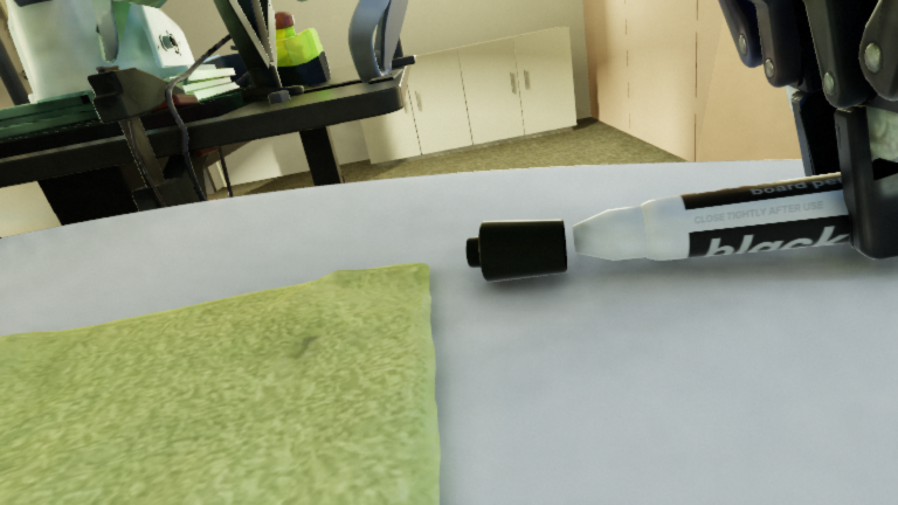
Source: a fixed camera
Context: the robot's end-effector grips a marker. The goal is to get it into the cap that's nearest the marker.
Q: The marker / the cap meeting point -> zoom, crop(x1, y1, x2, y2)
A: crop(460, 130, 690, 360)
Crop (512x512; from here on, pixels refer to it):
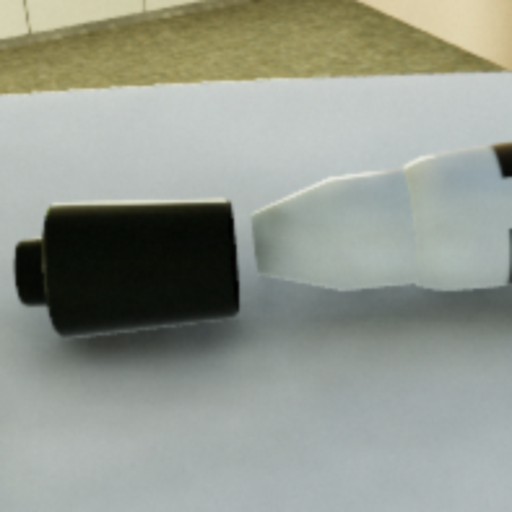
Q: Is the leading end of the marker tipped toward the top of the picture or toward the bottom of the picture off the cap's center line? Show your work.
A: Leading end at [255, 243]
20 mm back along its center line: [420, 224]
If it were straight, that would be at [420, 231]
The difference has a component of 7.0 px toward the top of the picture
At about 8.05 px/mm, that's 7.0 / 8.05 = 0.9 mm
Its back end leans asin(0.9 / 20) = 3° that way, so its leading end points toward the bottom of the picture
Answer: Down
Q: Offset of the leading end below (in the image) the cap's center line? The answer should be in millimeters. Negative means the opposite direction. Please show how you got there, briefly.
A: Leading end at [255, 243], cap at [232, 258]
Gap along the axis ≈ 2.8 mm
Pushed straight in, it lands at [232, 245]
Its miss has a component of 13.1 px toward the top of the picture
Scale that way ≈ 7.76 px/mm
Offset = 13.1 / 7.76 = 1.7 mm
Answer: -1.7
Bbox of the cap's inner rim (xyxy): [226, 201, 237, 315]
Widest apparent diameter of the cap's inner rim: 114 px
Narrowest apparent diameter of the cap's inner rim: 6 px
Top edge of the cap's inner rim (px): [228, 200]
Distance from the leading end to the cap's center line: 3.4 mm
